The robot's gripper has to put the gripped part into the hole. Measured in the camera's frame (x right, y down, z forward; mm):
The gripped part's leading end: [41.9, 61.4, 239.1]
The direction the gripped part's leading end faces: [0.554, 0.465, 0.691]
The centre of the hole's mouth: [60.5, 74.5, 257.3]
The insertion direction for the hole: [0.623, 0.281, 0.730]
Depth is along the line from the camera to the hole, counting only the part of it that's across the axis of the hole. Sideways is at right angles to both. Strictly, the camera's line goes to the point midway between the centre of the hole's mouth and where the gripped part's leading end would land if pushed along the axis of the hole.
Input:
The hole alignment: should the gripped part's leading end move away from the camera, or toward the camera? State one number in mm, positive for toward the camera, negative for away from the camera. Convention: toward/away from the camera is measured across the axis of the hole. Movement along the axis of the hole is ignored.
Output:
+2.2

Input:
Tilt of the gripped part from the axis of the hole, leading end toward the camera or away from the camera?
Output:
Away

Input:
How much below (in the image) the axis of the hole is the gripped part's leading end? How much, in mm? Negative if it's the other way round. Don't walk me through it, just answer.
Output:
-5.3

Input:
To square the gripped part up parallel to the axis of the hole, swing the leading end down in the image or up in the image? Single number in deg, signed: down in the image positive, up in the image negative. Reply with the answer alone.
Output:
-11
